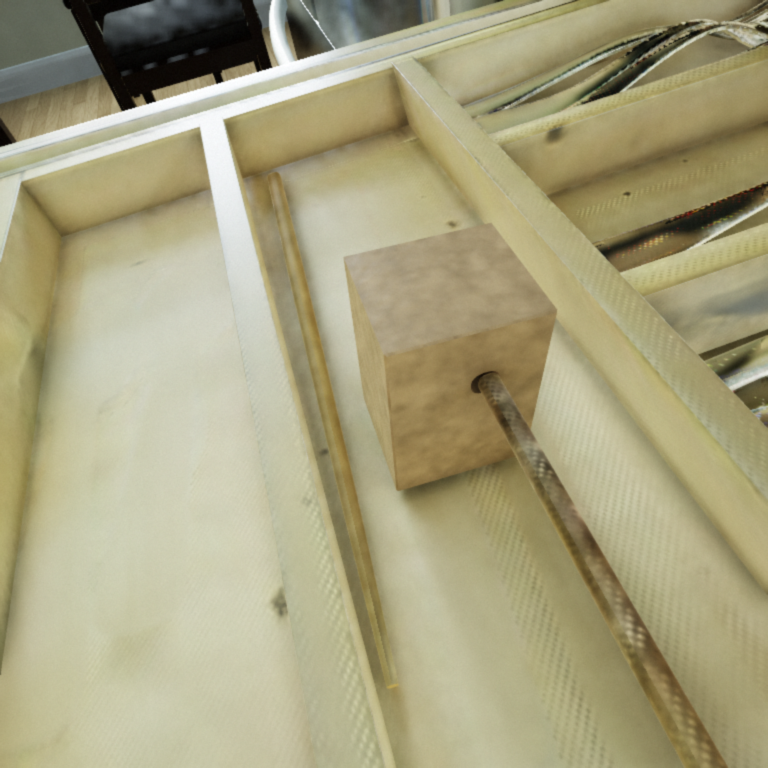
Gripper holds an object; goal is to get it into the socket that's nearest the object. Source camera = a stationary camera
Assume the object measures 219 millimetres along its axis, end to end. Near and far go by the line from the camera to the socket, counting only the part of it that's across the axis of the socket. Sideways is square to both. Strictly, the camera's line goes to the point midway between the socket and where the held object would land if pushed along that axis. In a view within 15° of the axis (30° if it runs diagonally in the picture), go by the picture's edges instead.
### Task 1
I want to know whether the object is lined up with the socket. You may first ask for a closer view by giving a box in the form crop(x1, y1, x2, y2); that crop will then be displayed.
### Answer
crop(420, 320, 570, 470)
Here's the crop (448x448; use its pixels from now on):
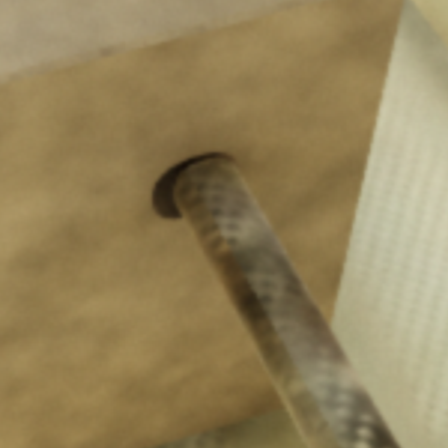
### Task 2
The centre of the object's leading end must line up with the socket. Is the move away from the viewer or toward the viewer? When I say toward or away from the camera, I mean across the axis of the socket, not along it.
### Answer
away
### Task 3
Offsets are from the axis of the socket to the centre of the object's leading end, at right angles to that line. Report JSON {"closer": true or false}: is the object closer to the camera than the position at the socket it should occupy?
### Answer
{"closer": true}
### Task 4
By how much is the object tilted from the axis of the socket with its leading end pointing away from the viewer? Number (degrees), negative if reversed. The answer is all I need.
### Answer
0.7
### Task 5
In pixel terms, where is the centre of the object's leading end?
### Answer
(201, 177)
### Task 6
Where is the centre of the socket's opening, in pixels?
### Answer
(194, 186)
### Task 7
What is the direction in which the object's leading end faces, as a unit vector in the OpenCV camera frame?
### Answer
[-0.28, -0.71, 0.65]
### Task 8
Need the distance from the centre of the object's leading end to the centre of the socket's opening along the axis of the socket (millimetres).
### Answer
1.5
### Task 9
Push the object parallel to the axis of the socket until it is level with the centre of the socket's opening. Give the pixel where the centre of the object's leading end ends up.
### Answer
(193, 163)
